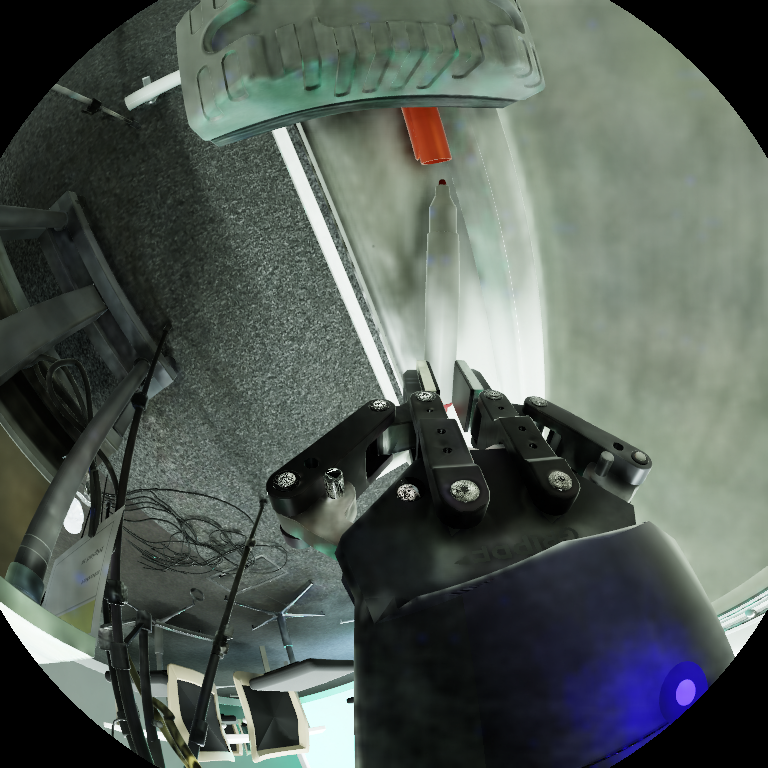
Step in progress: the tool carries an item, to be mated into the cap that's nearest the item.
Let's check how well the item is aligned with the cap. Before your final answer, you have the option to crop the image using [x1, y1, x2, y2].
[380, 140, 480, 240]
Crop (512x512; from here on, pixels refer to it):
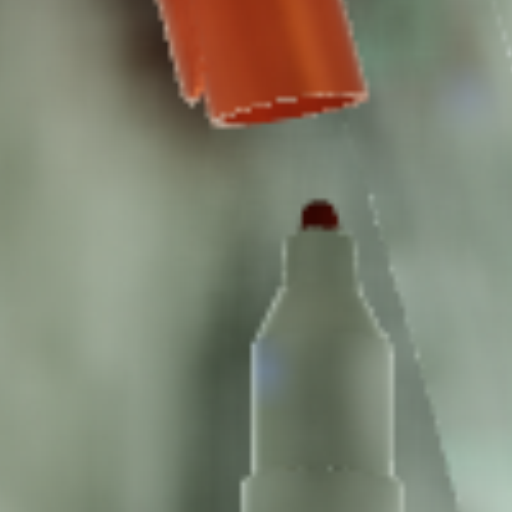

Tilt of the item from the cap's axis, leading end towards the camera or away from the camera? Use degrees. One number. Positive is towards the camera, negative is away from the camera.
-16

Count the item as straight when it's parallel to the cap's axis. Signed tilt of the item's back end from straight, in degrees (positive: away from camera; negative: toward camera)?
-16°

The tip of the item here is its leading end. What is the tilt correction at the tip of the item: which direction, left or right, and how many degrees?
Left, 10°

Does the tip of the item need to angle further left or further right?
Further left
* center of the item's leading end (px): (319, 202)
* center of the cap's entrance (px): (290, 109)
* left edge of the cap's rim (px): (220, 122)
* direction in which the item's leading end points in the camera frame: [0.00, -0.95, -0.31]
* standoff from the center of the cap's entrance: 10.3 mm
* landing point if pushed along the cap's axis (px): (296, 108)
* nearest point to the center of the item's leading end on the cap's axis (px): (313, 203)
